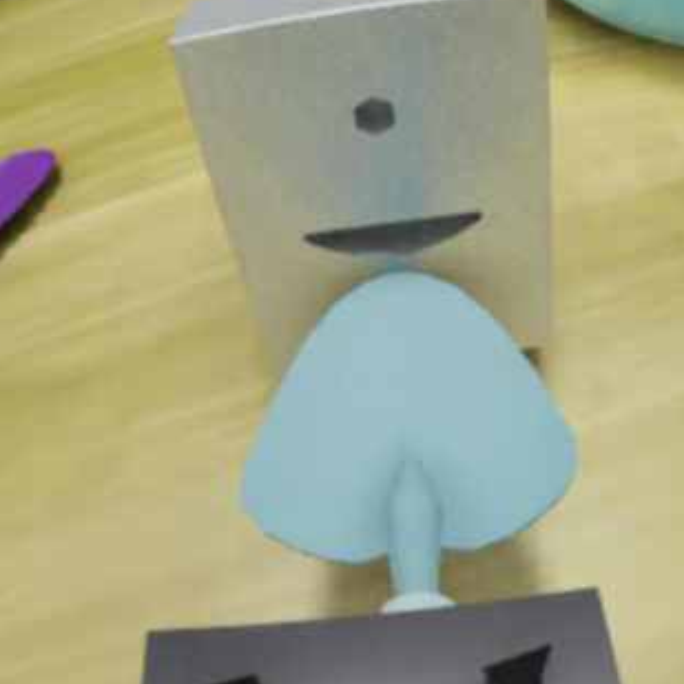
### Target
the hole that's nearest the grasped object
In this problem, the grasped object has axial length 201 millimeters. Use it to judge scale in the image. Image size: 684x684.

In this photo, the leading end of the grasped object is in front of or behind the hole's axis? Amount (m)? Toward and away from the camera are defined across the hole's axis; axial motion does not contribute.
0.0121 m behind
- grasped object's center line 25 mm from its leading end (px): [400, 337]
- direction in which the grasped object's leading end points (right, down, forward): [-0.07, -0.73, 0.68]
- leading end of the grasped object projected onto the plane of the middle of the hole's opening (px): [395, 274]

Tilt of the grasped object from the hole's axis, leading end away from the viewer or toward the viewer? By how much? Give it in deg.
2° toward

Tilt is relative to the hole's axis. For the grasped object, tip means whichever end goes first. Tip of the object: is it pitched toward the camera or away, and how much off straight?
Toward, 2°
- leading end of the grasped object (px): [395, 275]
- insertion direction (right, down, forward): [-0.06, -0.72, 0.70]
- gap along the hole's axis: 0.0003 m
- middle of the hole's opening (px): [394, 239]
